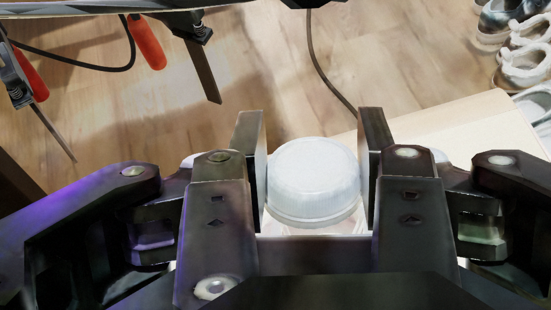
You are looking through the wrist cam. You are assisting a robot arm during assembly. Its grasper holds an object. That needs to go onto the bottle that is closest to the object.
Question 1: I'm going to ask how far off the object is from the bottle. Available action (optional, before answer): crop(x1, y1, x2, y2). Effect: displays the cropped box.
crop(200, 50, 410, 260)
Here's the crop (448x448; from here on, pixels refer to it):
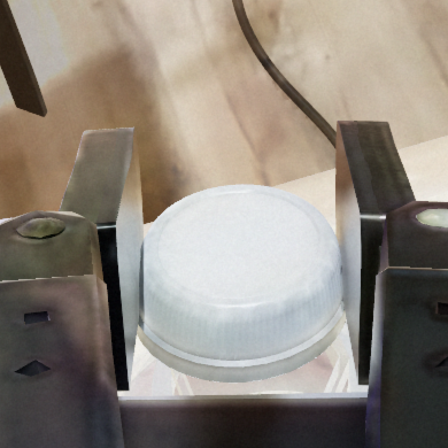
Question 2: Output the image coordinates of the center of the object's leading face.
(239, 303)
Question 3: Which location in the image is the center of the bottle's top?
(257, 356)
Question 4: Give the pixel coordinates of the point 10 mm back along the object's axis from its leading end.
(237, 250)
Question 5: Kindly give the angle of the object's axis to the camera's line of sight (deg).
45 degrees
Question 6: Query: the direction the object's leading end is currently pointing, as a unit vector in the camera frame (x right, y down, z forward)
[0.07, 0.75, 0.66]
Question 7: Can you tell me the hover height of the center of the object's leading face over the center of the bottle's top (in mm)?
4.9 mm
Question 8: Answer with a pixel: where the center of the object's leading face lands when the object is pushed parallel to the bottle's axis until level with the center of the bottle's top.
(241, 319)
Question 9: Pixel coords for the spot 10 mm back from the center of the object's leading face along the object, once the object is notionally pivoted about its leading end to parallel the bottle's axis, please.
(235, 269)
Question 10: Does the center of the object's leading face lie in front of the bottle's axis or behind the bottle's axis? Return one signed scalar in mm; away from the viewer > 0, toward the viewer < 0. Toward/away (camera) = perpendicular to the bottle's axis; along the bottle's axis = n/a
+6.0
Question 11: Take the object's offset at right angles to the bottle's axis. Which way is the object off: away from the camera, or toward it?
away
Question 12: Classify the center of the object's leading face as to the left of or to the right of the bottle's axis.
Left
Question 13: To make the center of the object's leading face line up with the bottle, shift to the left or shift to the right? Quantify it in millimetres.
Right, 1.7 mm
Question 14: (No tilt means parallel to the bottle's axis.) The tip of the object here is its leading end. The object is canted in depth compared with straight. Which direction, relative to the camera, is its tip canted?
Toward the camera
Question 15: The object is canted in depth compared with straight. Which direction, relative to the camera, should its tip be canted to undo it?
Away from the camera
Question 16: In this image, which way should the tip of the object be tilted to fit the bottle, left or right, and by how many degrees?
Right, 3 degrees
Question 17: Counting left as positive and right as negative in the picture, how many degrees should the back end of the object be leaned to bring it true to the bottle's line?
3°
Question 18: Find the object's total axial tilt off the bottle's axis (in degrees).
18 degrees
